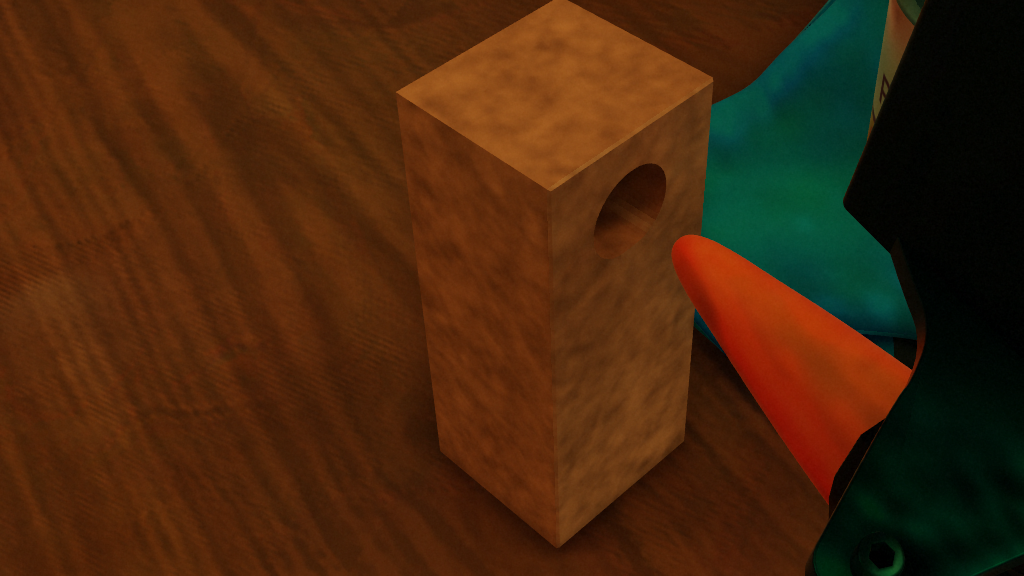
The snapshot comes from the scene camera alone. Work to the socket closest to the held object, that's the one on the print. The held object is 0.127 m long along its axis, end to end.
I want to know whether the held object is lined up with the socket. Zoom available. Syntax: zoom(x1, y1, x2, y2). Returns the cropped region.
zoom(530, 90, 1010, 570)
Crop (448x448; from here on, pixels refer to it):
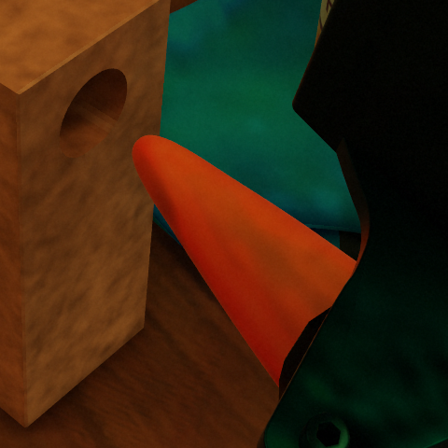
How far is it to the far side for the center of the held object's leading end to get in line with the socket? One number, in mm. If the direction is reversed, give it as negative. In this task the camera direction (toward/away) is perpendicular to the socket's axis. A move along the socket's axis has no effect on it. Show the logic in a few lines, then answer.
Leading end at (138, 141), socket at (93, 113)
Gap along the axis ≈ 9.9 mm
Pushed straight in, it lands at (99, 116)
Its miss has a component of 6.4 px to the far side
Scale that way ≈ 2.58 px/mm
Offset = 6.4 / 2.58 = 2.5 mm
Answer: -2.5
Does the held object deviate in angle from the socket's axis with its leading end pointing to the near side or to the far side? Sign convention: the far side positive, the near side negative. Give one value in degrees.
2
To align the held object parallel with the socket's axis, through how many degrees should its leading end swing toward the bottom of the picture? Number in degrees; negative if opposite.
12
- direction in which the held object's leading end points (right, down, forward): [-0.55, -0.65, 0.53]
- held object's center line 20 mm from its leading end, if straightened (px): (223, 194)
